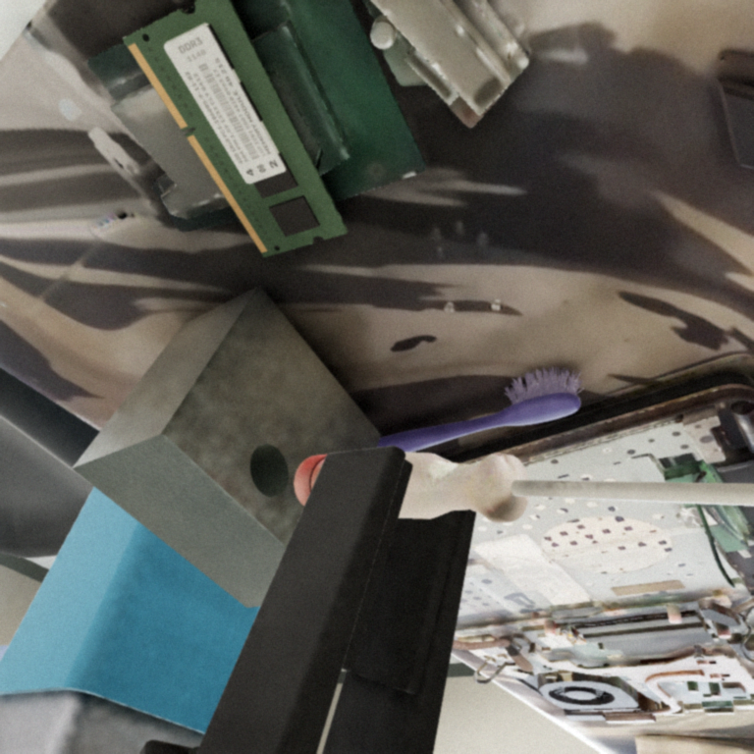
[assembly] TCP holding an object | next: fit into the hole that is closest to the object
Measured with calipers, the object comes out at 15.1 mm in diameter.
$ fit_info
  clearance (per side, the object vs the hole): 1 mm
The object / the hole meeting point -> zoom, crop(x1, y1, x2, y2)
crop(140, 300, 520, 680)
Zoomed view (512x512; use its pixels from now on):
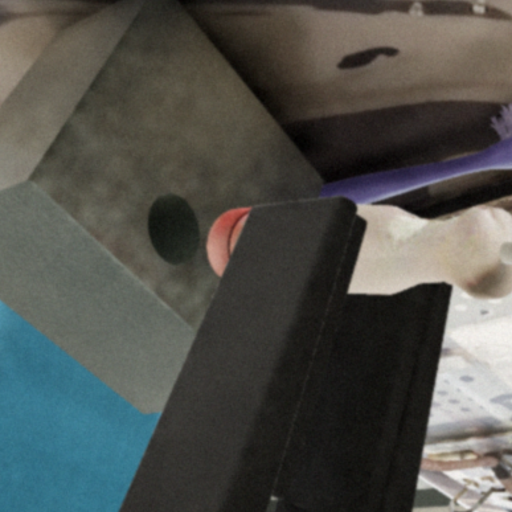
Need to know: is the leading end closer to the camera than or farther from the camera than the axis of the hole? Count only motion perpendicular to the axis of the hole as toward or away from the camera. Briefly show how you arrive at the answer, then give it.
Leading end at (234, 245), hole at (174, 229)
Gap along the axis ≈ 24.5 mm
Pushed straight in, it lands at (149, 267)
Its miss has a component of 34.4 px closer to the camera
Scale that way ≈ 3.11 px/mm
Offset = 34.4 / 3.11 = 11.1 mm
So: closer
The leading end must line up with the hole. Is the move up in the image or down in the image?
up
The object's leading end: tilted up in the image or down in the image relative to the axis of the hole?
up
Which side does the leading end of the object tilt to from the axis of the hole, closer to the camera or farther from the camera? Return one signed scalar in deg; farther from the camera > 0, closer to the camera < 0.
20
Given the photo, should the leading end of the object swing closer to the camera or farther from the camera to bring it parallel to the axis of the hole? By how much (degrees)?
20° closer
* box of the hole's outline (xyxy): [147, 193, 199, 266]
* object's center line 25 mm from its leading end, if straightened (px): (335, 218)
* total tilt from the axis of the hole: 22°
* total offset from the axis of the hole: 13.0 mm
